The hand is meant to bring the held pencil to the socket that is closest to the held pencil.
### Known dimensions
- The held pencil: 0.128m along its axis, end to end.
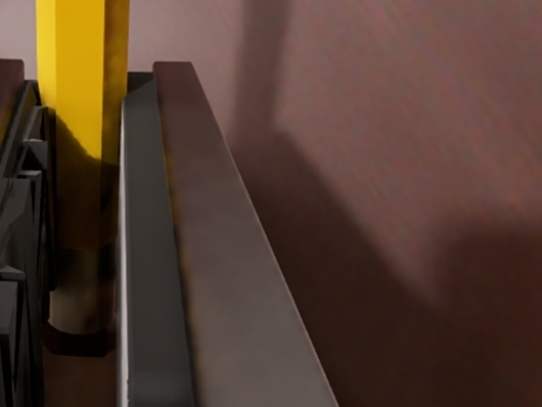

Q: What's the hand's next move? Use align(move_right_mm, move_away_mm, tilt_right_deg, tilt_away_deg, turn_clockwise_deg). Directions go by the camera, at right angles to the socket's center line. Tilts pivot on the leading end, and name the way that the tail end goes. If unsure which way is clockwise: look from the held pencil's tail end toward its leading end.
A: align(0.1, 0.1, 1, 0, 0)
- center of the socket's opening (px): [81, 328]
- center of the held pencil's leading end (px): [80, 313]
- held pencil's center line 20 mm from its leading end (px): [81, 136]
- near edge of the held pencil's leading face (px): [79, 334]
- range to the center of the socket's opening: 8.9 cm
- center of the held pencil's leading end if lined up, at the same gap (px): [81, 313]
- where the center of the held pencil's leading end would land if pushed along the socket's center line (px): [79, 328]
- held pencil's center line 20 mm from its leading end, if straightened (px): [84, 136]
